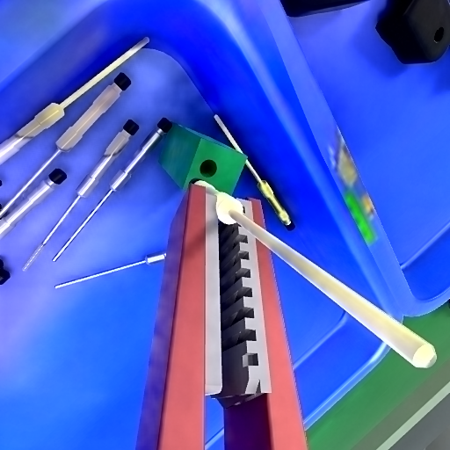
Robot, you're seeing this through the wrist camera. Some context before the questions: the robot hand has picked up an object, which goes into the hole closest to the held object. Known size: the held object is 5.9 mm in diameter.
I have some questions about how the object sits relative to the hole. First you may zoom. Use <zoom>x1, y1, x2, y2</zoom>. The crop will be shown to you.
<zoom>130, 130, 230, 230</zoom>
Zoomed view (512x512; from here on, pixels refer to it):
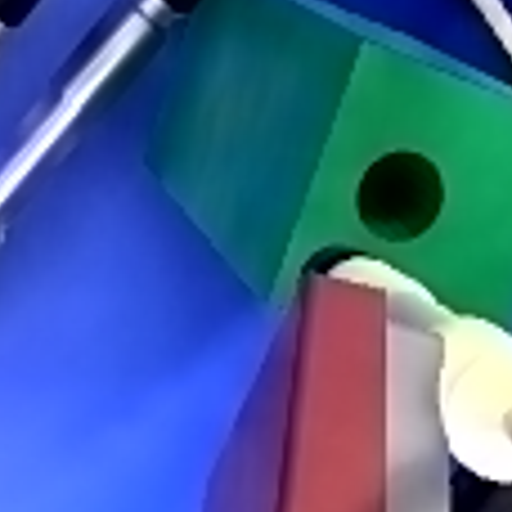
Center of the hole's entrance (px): (400, 196)
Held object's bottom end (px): (337, 285)
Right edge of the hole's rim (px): (444, 191)
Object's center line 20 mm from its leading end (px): (402, 333)
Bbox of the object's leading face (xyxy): [296, 243, 378, 326]
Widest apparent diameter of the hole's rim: 94 px
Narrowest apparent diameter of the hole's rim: 84 px
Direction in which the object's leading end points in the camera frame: [-0.28, -0.26, 0.92]
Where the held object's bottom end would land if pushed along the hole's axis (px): (301, 249)

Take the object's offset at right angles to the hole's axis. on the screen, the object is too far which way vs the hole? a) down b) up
a

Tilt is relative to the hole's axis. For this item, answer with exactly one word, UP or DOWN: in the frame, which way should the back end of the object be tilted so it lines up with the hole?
DOWN

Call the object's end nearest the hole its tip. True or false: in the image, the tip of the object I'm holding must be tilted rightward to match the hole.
False

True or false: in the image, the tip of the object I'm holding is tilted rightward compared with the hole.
True
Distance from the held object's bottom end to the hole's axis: 0.9 cm
